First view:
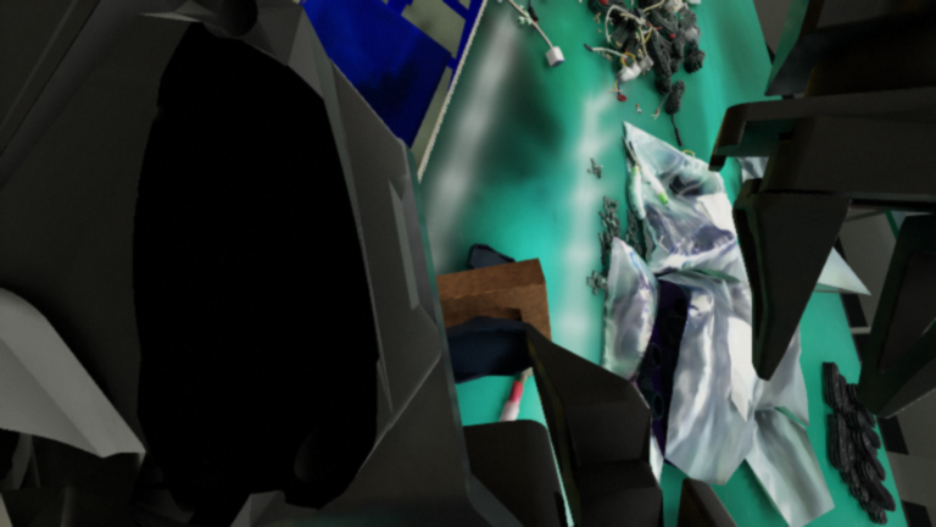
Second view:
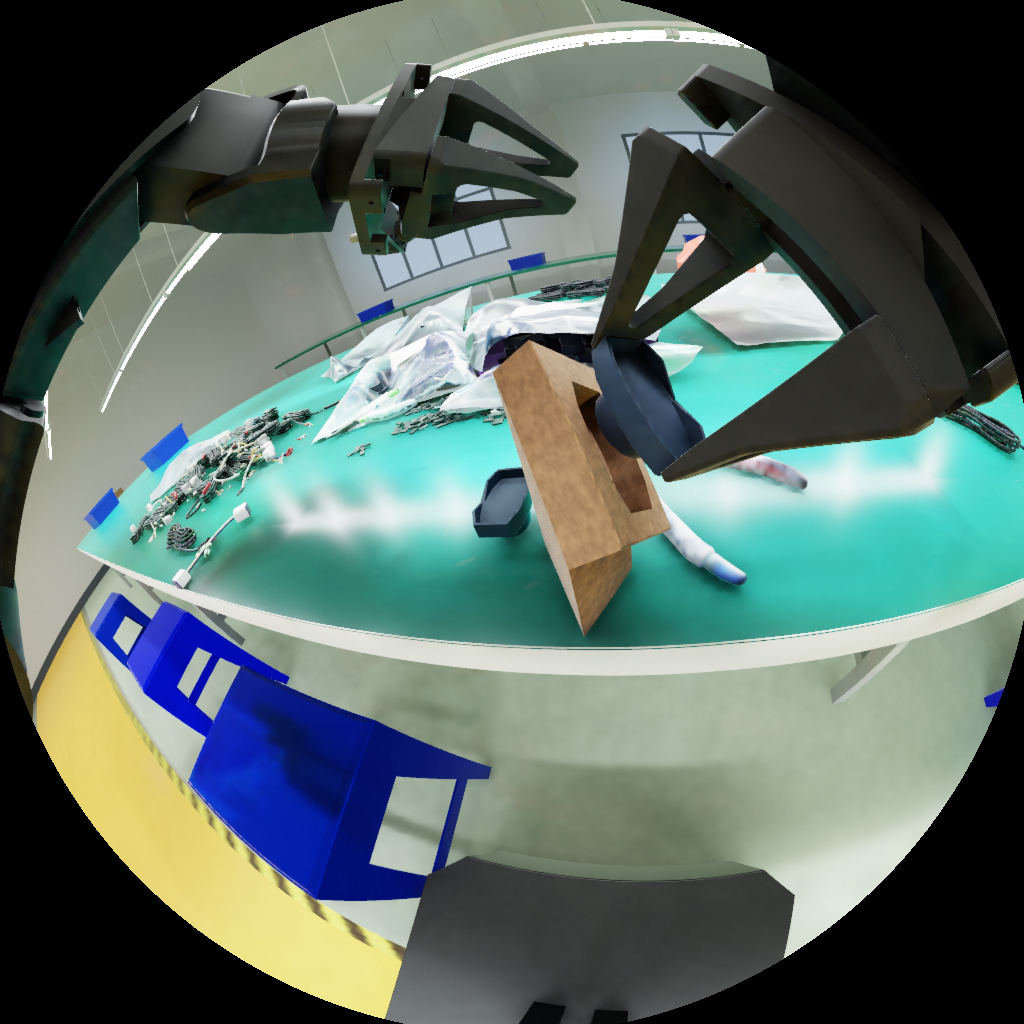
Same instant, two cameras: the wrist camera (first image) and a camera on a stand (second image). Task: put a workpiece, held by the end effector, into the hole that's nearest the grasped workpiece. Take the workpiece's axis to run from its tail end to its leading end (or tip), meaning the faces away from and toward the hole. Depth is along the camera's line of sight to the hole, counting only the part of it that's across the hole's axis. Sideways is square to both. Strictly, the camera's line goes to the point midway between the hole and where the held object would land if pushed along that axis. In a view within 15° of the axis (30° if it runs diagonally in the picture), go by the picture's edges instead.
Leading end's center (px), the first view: (481, 333)
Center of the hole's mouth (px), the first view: (476, 328)
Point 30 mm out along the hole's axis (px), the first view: (477, 374)
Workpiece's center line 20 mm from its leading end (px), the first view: (480, 352)
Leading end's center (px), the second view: (621, 427)
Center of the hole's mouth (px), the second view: (614, 445)
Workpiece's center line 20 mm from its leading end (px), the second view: (653, 397)
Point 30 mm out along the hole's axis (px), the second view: (679, 407)
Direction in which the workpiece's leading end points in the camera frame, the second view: [-0.34, 0.34, 0.88]
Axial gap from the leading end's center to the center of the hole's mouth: 7.0 mm
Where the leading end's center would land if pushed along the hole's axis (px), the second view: (606, 436)
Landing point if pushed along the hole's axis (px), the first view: (481, 323)
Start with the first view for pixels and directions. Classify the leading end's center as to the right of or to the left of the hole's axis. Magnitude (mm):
Right, 2.9 mm
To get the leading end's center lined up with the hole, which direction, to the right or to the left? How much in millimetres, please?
Left, 2.9 mm
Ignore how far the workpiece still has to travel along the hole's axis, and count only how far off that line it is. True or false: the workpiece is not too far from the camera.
True
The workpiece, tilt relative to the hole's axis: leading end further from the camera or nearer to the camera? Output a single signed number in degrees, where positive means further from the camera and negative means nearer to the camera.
23
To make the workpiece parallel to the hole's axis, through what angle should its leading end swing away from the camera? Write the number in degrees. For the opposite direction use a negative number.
-23
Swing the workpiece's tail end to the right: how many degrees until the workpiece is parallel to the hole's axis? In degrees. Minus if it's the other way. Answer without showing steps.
3
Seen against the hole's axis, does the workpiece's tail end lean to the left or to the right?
Left
